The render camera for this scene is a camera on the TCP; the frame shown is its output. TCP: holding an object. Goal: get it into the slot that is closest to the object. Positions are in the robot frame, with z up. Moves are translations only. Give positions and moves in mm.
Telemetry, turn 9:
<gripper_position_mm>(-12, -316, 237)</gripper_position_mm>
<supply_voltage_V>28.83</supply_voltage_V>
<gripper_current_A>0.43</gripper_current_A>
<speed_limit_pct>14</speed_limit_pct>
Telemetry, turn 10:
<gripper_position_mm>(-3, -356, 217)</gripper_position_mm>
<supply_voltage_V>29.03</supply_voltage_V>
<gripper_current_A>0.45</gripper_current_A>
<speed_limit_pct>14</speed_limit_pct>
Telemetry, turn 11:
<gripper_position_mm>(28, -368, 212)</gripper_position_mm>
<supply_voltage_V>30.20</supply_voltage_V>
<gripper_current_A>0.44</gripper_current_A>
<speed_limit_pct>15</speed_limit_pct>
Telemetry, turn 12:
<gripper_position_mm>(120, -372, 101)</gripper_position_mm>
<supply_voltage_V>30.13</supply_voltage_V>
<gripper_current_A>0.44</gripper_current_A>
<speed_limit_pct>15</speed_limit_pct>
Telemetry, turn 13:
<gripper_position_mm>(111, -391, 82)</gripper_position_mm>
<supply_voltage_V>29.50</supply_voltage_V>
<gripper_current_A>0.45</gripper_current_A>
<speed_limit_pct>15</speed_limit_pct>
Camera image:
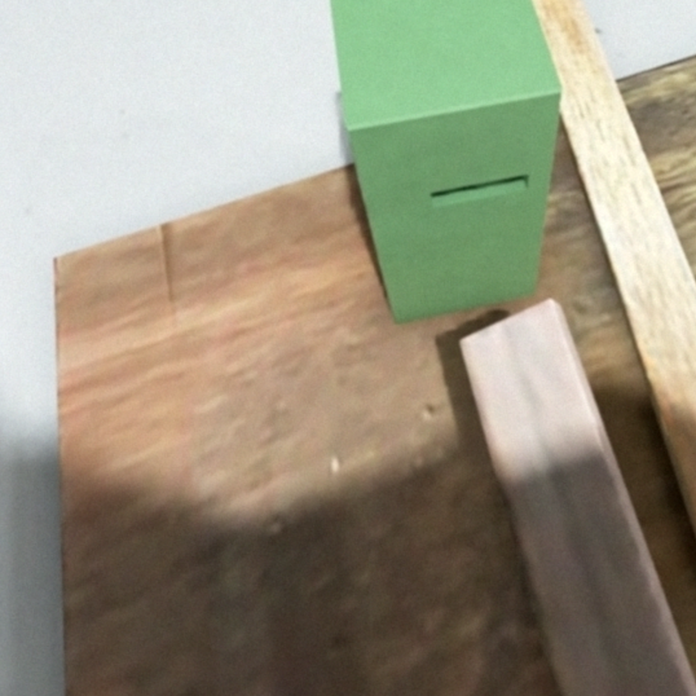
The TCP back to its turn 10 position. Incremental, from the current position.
(-114, 35, 135)

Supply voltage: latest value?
29.50 V
